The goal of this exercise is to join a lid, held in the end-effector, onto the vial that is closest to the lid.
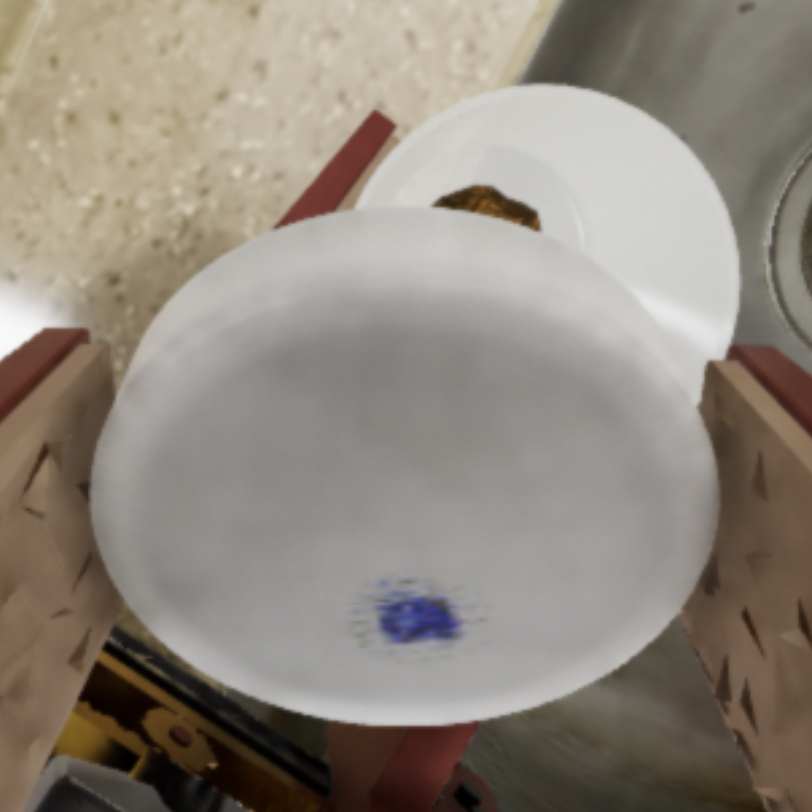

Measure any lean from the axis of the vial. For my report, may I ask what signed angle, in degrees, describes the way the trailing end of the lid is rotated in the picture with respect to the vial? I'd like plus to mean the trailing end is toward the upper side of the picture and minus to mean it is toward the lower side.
-24°
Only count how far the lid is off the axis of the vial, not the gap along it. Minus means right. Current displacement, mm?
13.4 mm
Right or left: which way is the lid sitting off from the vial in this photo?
left
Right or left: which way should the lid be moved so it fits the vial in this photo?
right
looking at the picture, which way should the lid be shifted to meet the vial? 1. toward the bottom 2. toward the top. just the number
2
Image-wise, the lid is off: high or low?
Low
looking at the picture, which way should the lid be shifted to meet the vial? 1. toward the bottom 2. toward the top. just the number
2
